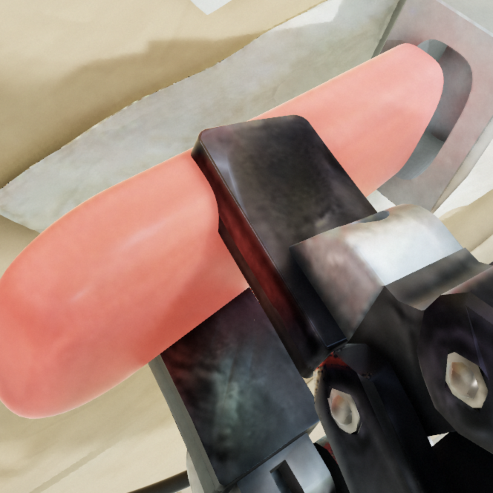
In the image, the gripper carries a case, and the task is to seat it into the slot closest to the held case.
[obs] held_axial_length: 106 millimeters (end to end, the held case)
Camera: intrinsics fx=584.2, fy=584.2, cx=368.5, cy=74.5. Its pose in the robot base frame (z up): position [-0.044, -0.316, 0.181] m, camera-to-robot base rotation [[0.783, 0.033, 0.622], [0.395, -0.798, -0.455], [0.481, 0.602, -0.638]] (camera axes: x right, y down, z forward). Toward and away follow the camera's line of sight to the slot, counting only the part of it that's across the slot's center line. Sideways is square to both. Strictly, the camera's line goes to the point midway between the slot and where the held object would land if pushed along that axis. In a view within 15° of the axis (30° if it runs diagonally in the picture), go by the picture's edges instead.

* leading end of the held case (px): [395, 114]

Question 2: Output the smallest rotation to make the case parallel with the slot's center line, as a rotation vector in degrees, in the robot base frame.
[0, 0, 0]

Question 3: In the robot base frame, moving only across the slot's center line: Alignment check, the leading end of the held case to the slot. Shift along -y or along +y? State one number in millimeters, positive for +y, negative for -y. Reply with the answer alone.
3.0
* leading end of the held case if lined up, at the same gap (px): [414, 116]
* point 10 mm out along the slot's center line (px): [402, 124]
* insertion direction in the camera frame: [0.49, -0.23, 0.84]
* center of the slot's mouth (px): [418, 113]

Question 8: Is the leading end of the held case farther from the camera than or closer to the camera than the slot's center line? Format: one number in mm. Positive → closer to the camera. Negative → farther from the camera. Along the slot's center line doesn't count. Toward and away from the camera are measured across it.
-4.8
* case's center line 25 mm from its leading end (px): [348, 144]

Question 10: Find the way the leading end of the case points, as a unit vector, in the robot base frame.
[0.90, 0.00, -0.44]

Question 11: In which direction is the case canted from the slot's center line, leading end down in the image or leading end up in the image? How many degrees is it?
0 degrees

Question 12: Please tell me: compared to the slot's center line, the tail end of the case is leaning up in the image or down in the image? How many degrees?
0 degrees
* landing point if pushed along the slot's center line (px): [399, 111]
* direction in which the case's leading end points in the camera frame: [0.49, -0.24, 0.84]
